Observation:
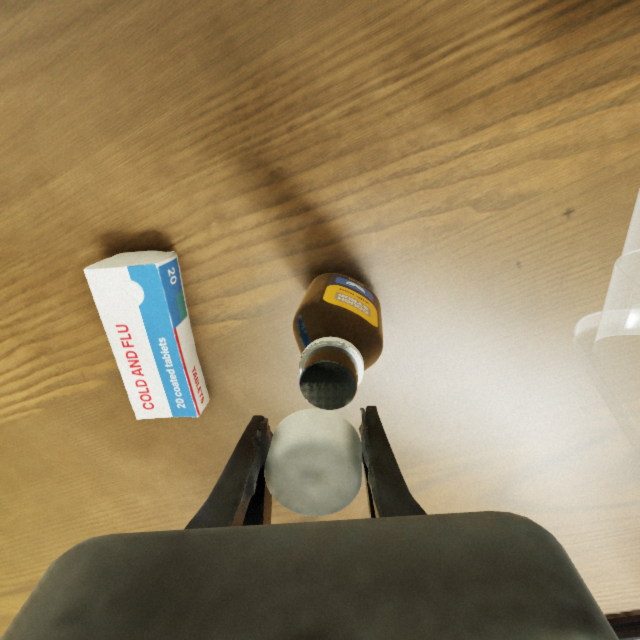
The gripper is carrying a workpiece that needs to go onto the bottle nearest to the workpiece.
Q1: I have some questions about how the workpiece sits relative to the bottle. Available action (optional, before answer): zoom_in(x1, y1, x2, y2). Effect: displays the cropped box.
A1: zoom_in(240, 320, 450, 530)
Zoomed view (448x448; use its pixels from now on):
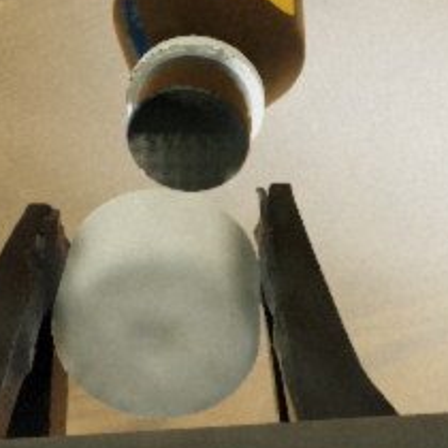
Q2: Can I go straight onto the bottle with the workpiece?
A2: No. Tilt the workpiece's back end 2° left and 5° away from the camera, pivoting on its leading end. Then guide it straight on.
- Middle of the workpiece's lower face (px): (162, 272)
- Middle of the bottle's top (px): (187, 142)
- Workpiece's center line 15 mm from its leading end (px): (154, 337)
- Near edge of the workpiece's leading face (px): (178, 189)
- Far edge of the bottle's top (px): (177, 193)
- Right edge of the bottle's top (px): (249, 154)
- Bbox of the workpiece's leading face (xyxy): [68, 187, 259, 351]
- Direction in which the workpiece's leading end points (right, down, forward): [0.07, -0.31, 0.95]
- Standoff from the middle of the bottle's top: 38 mm
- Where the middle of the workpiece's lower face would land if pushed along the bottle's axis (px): (187, 143)
